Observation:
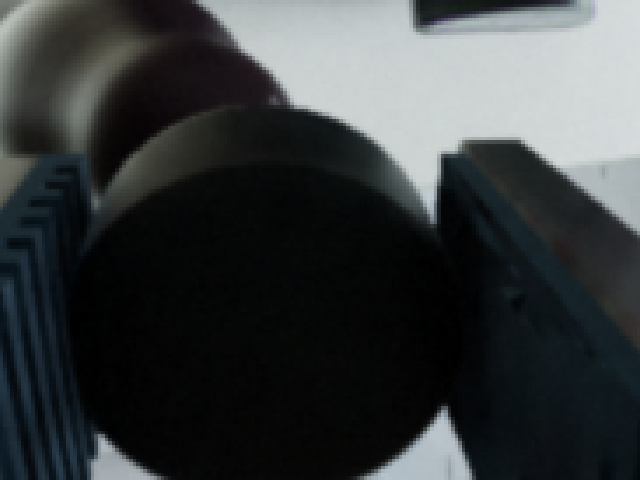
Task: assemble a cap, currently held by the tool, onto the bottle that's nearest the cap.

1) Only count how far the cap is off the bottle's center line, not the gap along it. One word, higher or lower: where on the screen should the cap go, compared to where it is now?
higher
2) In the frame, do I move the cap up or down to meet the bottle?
up
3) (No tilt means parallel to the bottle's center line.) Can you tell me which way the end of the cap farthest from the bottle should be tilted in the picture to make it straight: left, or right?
Right
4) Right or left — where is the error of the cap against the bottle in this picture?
Left
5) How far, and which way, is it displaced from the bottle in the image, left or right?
2 mm left
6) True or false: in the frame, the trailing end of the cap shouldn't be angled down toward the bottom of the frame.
True
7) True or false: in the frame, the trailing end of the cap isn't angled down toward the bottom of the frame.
False
